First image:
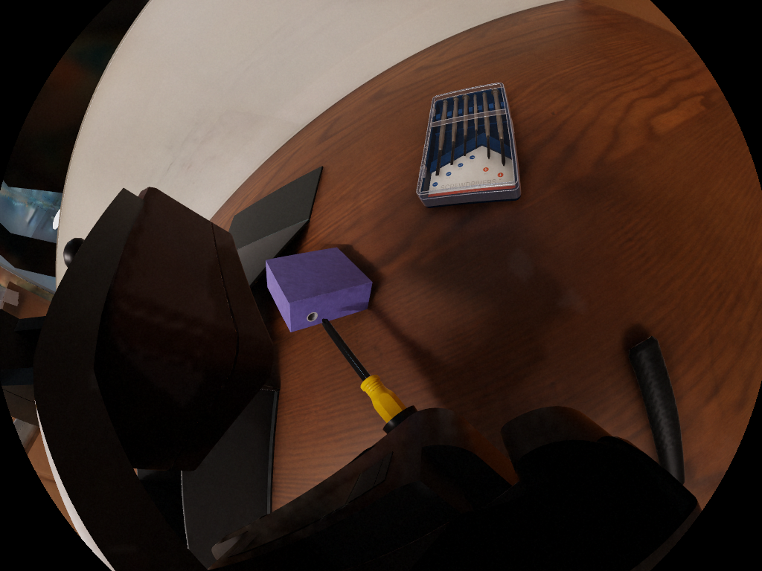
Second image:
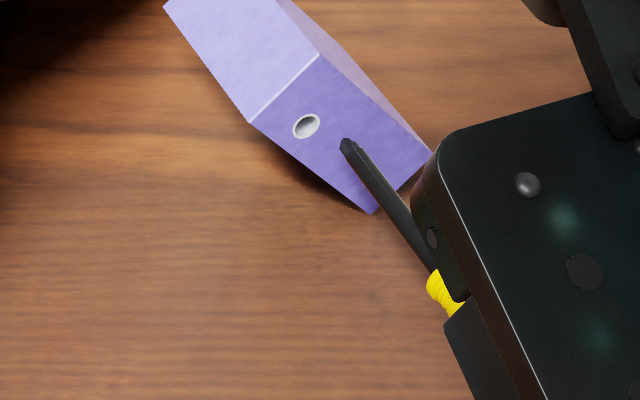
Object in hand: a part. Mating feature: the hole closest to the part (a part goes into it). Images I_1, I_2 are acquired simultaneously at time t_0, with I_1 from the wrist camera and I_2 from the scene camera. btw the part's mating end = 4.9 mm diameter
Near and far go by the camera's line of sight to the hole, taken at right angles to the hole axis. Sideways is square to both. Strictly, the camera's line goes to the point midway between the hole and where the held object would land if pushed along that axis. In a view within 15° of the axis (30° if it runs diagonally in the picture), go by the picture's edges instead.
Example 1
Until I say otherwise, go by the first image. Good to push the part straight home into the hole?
Not yet. Tilt the part's tail end 2 deg toward the viewer, pivoting on its leading end. Move the part 4 mm to the left and 3 mm away from the viewer. Then slide it straight in.

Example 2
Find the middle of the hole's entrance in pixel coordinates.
(312, 316)

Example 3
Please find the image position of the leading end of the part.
(322, 319)

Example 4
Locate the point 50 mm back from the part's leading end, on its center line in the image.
(372, 385)

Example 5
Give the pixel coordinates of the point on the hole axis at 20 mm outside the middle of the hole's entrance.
(327, 339)

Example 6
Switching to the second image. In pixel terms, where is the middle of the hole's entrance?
(306, 126)

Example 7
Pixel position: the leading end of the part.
(343, 139)

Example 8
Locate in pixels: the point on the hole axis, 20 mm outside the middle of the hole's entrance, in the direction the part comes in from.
(346, 177)

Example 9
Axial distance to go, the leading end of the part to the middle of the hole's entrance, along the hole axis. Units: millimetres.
9 mm

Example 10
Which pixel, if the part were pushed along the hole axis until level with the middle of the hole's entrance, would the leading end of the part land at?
(326, 117)

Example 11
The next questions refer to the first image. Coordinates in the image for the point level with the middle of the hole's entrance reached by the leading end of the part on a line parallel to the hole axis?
(316, 310)

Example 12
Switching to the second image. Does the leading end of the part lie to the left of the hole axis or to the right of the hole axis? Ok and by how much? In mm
right, 5 mm

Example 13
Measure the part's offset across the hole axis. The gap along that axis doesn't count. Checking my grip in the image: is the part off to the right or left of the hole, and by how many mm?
Right, 5 mm
